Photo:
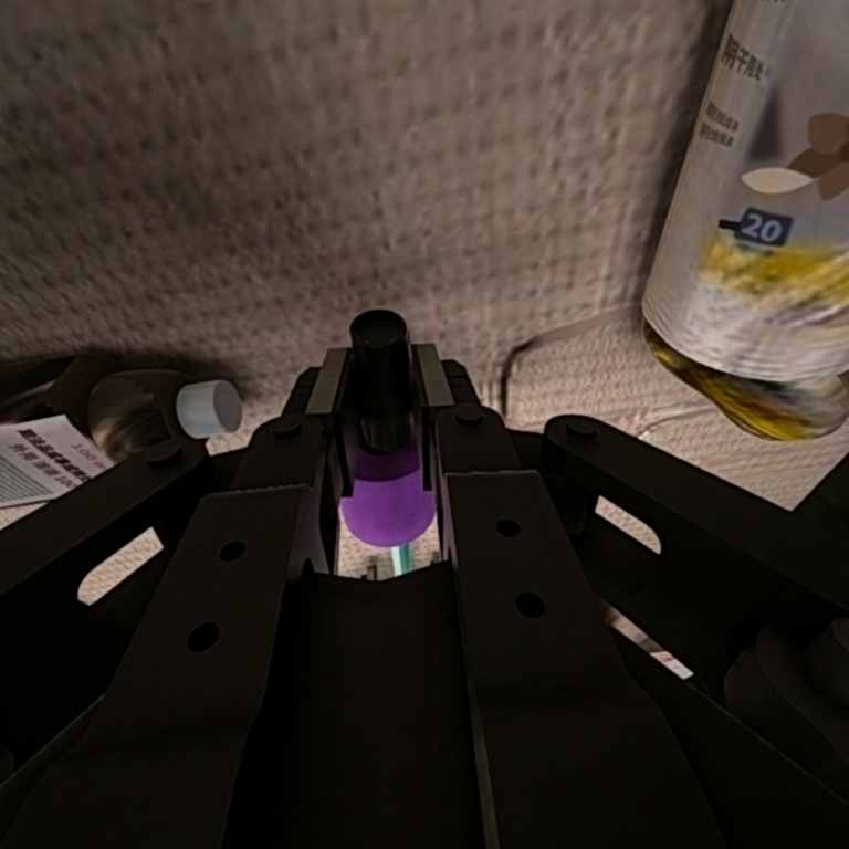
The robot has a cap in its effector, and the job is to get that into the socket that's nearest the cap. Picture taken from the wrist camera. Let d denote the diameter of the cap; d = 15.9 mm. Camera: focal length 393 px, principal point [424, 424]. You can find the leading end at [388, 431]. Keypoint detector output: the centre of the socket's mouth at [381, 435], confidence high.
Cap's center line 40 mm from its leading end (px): [379, 338]
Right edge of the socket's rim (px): [406, 432]
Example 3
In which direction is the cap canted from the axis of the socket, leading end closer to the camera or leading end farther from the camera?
Farther
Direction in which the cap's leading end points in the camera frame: [-0.02, 0.58, 0.82]
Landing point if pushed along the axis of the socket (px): [389, 434]
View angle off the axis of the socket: 42.9 deg
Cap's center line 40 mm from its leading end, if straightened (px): [377, 322]
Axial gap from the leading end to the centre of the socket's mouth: 1.5 mm
